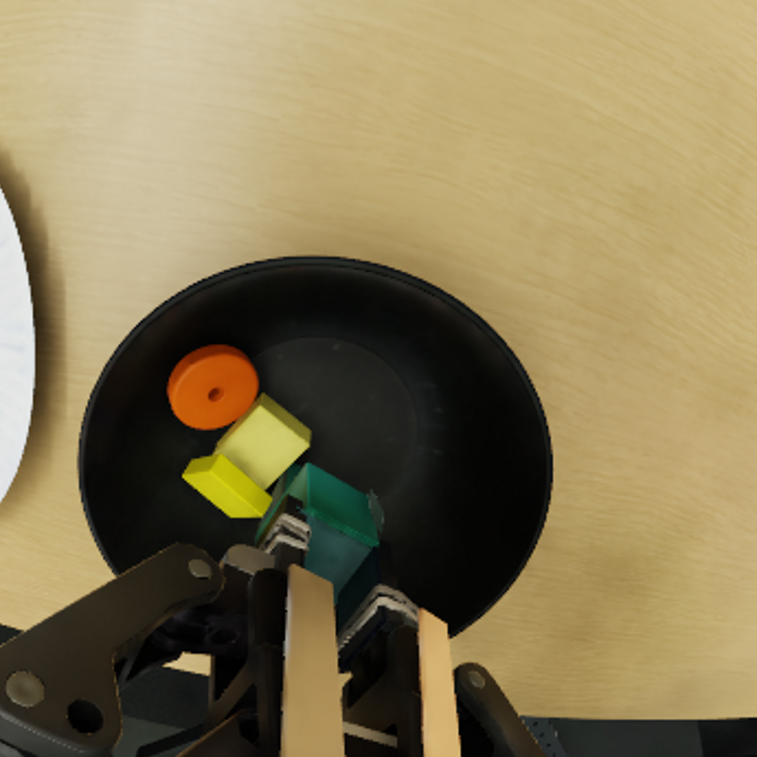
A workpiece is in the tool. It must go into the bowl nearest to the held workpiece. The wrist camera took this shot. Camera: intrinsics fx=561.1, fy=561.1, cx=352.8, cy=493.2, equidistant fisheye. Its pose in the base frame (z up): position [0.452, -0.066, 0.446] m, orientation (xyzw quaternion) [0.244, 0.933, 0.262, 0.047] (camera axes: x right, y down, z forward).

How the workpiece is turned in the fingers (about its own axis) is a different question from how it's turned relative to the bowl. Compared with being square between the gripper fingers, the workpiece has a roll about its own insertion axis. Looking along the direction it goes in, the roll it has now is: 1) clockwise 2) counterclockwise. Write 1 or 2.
1
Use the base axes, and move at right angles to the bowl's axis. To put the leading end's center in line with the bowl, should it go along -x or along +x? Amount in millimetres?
0.1 mm +x
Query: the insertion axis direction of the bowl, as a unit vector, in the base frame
[0.00, 0.00, -1.00]
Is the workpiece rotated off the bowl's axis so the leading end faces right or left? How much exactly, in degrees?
2.3 deg left
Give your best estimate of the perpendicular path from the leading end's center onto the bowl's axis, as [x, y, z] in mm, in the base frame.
[0.1, 0.5, 0.0]
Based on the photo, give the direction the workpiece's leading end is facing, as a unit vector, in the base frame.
[0.04, -0.01, -1.00]
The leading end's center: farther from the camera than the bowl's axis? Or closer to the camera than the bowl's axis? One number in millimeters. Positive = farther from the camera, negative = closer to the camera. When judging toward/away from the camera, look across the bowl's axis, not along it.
-0.5
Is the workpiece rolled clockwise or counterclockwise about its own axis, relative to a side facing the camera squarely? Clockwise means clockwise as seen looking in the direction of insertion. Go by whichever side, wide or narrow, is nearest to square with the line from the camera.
clockwise
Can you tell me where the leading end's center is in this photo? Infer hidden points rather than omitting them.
[313, 514]
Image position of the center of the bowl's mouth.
[314, 511]
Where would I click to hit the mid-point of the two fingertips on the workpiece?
[321, 542]
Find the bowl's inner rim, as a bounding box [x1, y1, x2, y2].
[84, 265, 546, 671]
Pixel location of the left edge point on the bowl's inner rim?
[87, 502]
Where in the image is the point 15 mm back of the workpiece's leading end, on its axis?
[314, 539]
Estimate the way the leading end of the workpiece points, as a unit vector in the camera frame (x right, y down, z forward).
[-0.08, -0.50, 0.86]
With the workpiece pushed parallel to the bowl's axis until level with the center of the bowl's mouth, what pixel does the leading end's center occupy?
[313, 510]
